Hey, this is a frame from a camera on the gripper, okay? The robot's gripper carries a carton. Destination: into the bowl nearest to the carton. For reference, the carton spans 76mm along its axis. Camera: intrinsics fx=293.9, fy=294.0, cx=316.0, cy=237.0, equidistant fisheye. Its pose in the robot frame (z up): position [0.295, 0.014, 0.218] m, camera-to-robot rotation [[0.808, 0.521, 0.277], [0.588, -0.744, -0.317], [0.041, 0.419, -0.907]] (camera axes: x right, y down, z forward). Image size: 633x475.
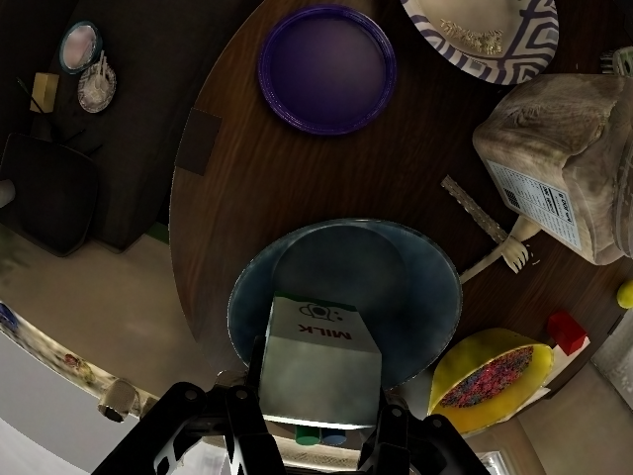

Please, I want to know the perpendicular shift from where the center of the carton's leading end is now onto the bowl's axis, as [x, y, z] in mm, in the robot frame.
[35.3, 3.2, 0.0]
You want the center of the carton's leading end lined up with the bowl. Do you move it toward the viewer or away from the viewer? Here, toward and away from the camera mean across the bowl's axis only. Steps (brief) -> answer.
Leading end at (306, 334), bowl at (349, 333)
Gap along the axis ≈ 18.9 mm
Pushed straight in, it lands at (306, 315)
Its miss has a component of 22.6 px toward the viewer
Scale that way ≈ 1.06 px/mm
Offset = 22.6 / 1.06 = 21.3 mm
Answer: Away
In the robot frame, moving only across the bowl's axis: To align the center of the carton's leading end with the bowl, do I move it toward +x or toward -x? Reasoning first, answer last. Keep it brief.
Move to the right ≈ 28.2 mm, along [0.74, 0.67, 0.00]
Move away from the viewer ≈ 21.3 mm, along [0.67, -0.74, 0.00]
x: 28.2 × 0.74 + 21.3 × 0.67 = 35.1 mm
Answer: +x
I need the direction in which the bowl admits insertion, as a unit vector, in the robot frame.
[0.00, 0.00, -1.00]
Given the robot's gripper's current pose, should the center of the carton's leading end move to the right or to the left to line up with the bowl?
Right
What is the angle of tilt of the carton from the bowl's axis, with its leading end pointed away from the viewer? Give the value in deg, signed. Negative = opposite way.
15
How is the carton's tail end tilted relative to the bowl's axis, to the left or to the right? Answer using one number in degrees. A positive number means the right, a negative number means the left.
5
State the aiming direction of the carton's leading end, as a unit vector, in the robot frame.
[0.11, -0.24, -0.96]
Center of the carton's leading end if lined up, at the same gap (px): (353, 352)
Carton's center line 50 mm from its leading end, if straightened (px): (308, 401)
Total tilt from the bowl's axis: 15°
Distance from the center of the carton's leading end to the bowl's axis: 35.4 mm
